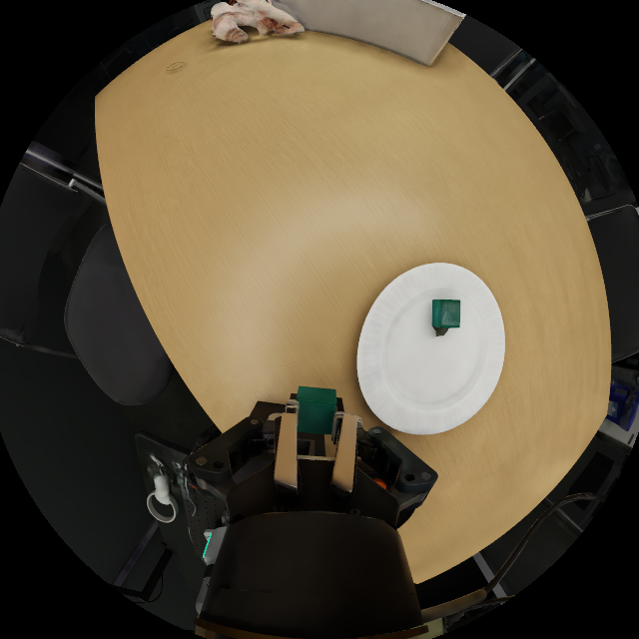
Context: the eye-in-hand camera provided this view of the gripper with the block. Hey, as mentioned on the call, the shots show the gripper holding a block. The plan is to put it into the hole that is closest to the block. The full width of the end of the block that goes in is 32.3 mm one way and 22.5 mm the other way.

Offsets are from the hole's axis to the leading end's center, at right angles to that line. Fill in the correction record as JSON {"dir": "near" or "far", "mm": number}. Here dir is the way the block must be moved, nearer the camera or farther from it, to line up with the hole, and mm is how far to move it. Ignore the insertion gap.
{"dir": "near", "mm": 2.5}

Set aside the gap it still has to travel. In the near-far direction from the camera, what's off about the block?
It's too far from the camera.

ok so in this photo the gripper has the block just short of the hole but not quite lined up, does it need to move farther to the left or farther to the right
farther to the left

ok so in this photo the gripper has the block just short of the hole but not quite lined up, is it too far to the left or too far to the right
too far to the right

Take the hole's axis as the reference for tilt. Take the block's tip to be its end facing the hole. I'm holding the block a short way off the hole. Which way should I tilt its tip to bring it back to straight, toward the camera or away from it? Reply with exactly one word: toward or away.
toward

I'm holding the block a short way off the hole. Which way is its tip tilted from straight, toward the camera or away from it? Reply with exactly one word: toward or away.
away

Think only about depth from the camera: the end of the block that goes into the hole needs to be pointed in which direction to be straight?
Toward the camera
